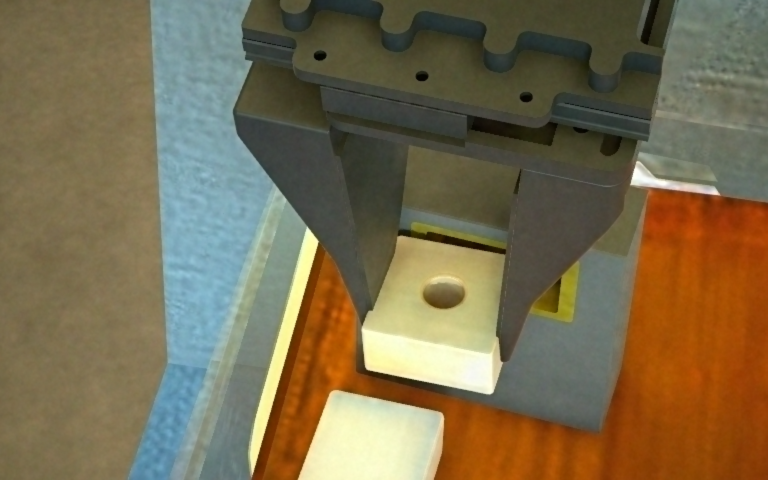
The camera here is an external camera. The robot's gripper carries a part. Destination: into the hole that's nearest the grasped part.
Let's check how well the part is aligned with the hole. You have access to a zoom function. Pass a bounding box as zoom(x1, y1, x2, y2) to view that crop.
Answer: zoom(310, 100, 640, 430)
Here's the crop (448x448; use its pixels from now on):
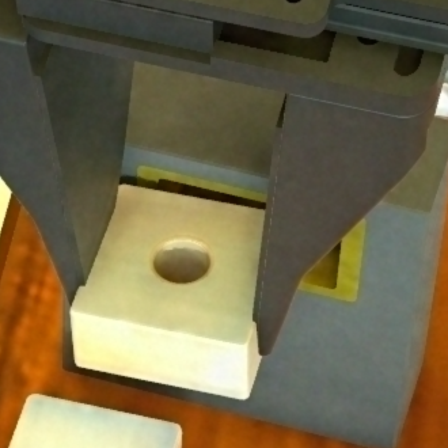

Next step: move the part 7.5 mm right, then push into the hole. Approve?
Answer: No. Tilt the part's rear end 2° left and 4° toward the camera, pivoting on its leading end. Turn it 3° clockwise, as seen from its rear end. Then make that move, and push it straight in.

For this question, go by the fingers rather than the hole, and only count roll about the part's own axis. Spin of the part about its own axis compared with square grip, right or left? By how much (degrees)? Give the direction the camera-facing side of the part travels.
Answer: Left, 3°

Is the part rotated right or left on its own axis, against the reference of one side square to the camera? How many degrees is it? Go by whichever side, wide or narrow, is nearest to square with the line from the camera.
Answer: Left, 14°

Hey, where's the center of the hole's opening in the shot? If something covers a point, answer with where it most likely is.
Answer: (247, 234)

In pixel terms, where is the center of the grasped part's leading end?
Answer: (204, 225)

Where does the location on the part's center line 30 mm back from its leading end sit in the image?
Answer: (158, 357)

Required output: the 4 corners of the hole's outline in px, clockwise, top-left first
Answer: (158, 177), (343, 221), (335, 290), (155, 246)

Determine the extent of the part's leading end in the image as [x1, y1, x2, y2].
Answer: [118, 181, 290, 268]

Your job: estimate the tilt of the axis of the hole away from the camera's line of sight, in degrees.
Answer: 47°

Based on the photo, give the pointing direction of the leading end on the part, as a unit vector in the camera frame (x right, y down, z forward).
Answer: [0.28, -0.73, 0.63]

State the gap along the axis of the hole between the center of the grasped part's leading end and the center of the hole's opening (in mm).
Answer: 1.5 mm

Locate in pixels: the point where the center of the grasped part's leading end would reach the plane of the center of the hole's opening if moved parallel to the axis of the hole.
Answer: (207, 219)

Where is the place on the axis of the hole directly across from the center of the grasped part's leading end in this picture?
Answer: (245, 240)

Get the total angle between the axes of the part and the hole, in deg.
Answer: 5°
